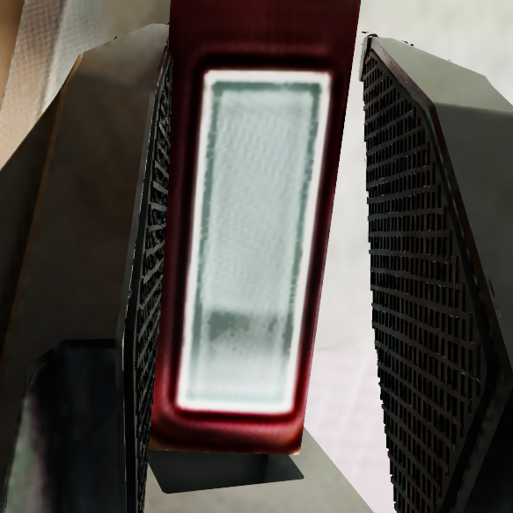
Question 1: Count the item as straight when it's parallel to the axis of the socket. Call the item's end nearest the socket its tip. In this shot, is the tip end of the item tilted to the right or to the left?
It's tilted to the right.
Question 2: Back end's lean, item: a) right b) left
b
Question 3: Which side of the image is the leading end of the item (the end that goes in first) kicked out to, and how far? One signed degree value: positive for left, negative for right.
-4°
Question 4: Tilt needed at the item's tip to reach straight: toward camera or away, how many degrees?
Toward, 11°
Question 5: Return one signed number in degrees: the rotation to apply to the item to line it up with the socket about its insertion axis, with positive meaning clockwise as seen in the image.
-23
